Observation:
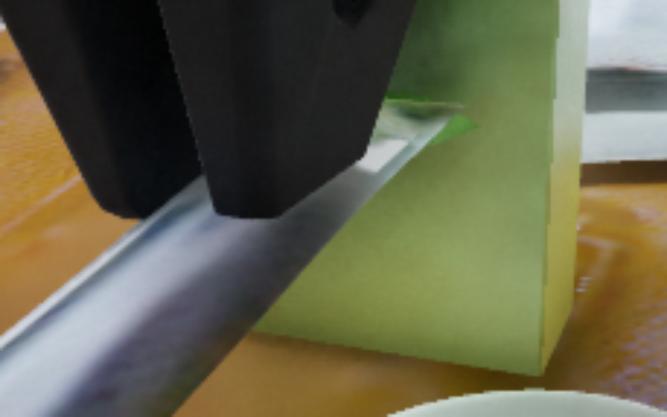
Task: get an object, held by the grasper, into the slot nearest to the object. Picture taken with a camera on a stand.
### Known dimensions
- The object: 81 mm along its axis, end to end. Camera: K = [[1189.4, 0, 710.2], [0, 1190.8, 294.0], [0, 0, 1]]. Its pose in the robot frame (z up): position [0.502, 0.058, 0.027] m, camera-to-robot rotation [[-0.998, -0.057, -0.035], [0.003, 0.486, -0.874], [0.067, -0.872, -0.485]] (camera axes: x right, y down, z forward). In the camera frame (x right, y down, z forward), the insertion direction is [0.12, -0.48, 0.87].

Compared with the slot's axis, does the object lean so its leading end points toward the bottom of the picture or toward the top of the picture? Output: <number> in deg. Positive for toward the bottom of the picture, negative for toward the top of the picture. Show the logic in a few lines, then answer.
Leading end at [376, 96]
50 mm back along its center line: [41, 407]
If it were straight, that would be at [35, 404]
The difference has a component of 3.8 px toward the bottom of the picture
At about 16.27 px/mm, that's 3.8 / 16.27 = 0.2 mm
Its rear end leans asin(0.2 / 50) = 0° that way
Answer: 0
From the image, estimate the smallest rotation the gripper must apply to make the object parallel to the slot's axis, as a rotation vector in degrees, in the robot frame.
[0, 0, 0]
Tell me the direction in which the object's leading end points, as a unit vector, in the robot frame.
[-0.12, -0.99, 0.00]
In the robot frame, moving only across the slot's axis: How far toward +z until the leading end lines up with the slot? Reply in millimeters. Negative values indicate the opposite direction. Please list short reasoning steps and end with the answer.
Move to the right ≈ 0.3 mm, along [-0.99, 0.12, 0.07]
Move toward the bottom of the picture ≈ 2.1 mm, along [-0.07, 0.01, -1.00]
z: 0.3 × 0.07 + 2.1 × -1.0 = -2.1 mm
Answer: -2.1
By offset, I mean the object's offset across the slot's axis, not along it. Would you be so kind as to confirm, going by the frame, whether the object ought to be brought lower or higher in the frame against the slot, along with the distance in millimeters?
Lower, 2.1 mm
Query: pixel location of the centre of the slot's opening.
[383, 118]
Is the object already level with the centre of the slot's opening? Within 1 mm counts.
yes
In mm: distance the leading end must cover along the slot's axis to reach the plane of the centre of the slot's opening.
0.2 mm
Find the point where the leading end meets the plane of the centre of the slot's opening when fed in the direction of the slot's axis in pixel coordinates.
[376, 96]
